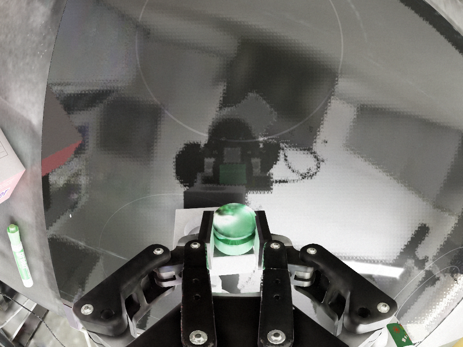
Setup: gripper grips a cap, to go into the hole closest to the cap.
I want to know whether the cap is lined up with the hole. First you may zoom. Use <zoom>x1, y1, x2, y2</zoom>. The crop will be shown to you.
<zoom>120, 140, 320, 340</zoom>
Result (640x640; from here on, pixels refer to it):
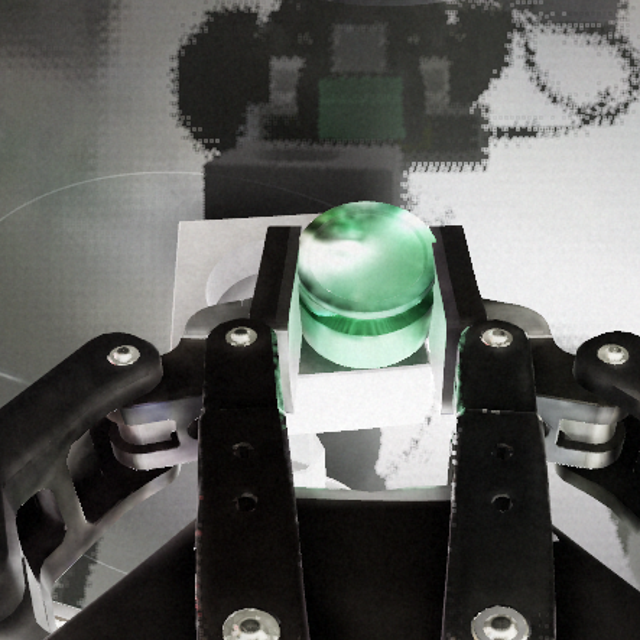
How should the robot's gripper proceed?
Tilt the cap's back end 3° away from the camera, pivoting on its leading end. Shift the cap 0.021 m left and 0.011 m away from the camera. Then slide it straight in.
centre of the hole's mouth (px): [272, 287]
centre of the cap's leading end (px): [365, 310]
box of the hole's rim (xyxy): [205, 239, 340, 340]
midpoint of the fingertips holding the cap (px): [365, 264]
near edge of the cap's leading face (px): [371, 369]
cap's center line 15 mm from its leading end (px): [365, 268]
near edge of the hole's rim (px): [272, 341]
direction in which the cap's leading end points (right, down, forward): [0.01, 0.77, 0.63]
